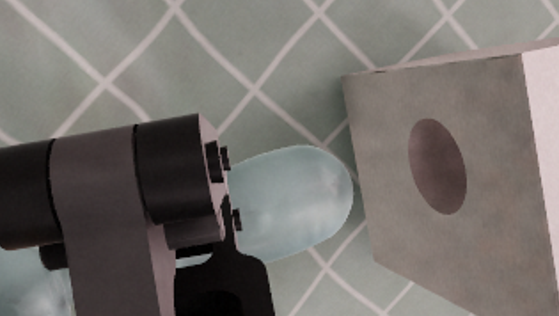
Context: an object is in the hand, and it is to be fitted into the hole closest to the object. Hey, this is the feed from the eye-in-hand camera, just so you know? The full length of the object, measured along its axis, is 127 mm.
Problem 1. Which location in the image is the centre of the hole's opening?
[435, 166]
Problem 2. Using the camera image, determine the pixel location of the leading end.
[346, 179]
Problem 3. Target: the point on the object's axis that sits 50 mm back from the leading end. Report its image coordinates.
[199, 231]
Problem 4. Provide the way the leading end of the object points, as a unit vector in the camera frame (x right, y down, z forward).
[0.92, -0.28, 0.29]
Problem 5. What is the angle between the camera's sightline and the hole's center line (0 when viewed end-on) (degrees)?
58°
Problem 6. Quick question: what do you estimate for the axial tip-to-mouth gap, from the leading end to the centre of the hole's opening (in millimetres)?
31.1 mm
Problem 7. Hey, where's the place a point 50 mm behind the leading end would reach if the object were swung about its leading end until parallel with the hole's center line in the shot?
[193, 217]
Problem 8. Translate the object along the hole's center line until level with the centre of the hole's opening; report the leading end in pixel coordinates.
[431, 157]
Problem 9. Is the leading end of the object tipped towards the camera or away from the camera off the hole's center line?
away
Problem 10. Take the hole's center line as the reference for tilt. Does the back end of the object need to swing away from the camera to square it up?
Yes
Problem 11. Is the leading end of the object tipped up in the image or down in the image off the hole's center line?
up
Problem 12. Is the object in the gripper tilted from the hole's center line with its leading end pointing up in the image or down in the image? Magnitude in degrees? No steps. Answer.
up, 5°
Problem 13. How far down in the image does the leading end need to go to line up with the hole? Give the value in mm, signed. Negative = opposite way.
3.1
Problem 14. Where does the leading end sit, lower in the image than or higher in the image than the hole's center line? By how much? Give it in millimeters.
higher, 3.1 mm
